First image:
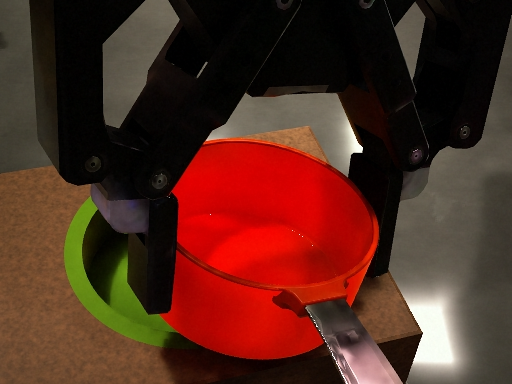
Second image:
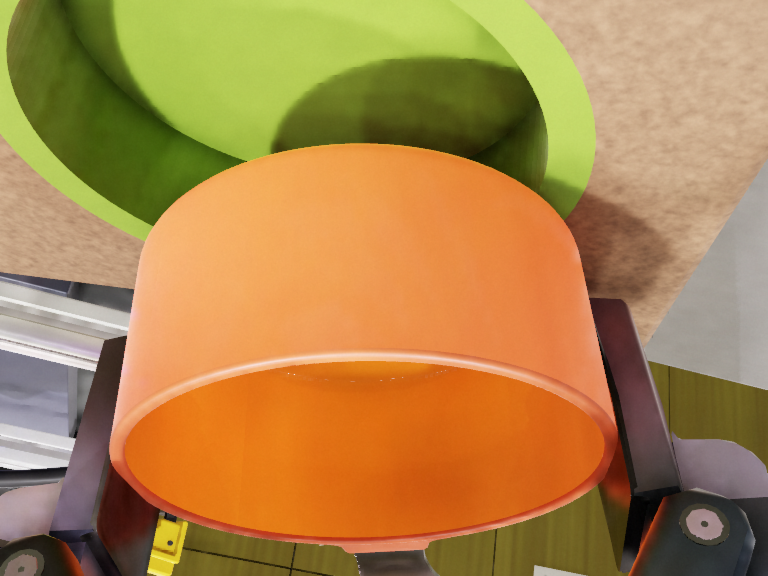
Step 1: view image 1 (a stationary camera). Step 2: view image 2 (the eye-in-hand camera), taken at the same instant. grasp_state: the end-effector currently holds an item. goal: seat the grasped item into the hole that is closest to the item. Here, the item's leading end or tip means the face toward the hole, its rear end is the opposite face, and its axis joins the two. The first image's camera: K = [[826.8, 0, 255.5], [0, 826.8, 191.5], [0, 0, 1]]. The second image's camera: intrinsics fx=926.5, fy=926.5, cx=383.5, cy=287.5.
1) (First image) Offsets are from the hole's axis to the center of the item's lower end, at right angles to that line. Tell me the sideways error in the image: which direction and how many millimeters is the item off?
Right, 20.1 mm
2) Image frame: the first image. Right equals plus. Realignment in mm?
-20.1 mm
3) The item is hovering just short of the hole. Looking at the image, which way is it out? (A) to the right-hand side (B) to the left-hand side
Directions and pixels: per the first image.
A
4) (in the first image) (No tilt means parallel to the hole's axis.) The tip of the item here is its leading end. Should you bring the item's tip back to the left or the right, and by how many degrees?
The right, 7.1°
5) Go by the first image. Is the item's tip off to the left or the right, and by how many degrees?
The left, 7.1°
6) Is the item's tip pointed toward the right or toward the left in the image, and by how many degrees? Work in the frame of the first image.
Toward the left, 7.1°
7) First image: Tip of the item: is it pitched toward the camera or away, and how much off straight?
Toward, 7.0°
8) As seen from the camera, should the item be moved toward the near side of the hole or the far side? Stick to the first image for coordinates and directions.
far
